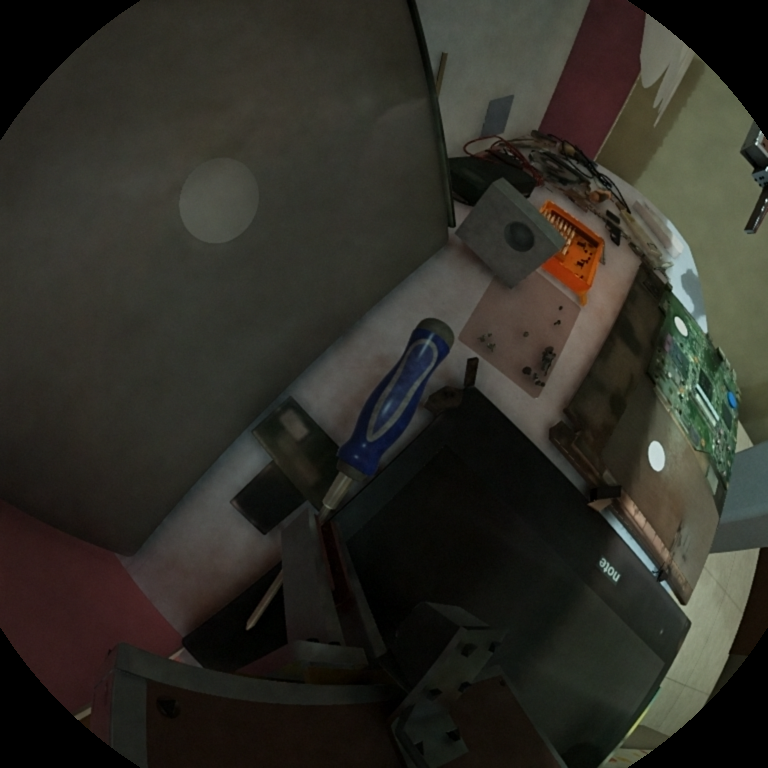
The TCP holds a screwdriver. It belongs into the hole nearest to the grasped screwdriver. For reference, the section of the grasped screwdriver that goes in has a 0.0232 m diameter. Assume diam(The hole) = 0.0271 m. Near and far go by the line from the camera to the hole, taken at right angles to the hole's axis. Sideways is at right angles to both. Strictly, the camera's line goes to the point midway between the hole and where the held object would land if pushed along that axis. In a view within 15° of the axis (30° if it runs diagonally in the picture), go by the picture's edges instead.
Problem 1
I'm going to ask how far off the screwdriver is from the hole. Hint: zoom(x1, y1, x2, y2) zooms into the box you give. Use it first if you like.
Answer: zoom(290, 140, 640, 490)
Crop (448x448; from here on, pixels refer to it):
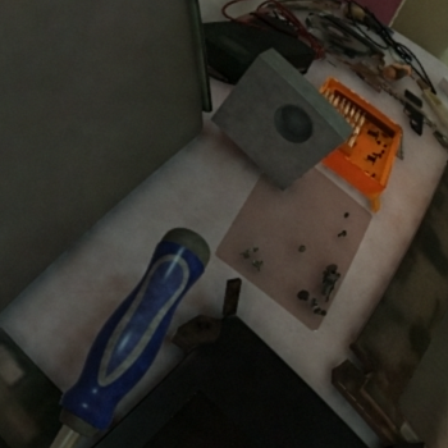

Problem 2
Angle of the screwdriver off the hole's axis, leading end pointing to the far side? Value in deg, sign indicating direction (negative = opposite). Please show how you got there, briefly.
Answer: If it were straight, the screwdriver would be seen about 54° from end-on
It's seen about 60° from end-on
Its rear end leans 60 - 54 = 6° to the far side, so its leading end points to the near side
So: -6

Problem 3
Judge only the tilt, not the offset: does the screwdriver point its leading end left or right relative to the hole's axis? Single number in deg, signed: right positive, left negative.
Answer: -12
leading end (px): (193, 237)
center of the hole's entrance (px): (292, 123)
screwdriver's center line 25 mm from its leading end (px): (165, 283)
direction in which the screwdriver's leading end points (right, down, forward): [0.52, -0.81, 0.26]
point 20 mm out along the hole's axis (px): (280, 135)
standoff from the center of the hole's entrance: 122.9 mm
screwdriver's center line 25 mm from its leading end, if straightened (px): (158, 273)
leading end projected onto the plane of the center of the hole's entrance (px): (299, 129)
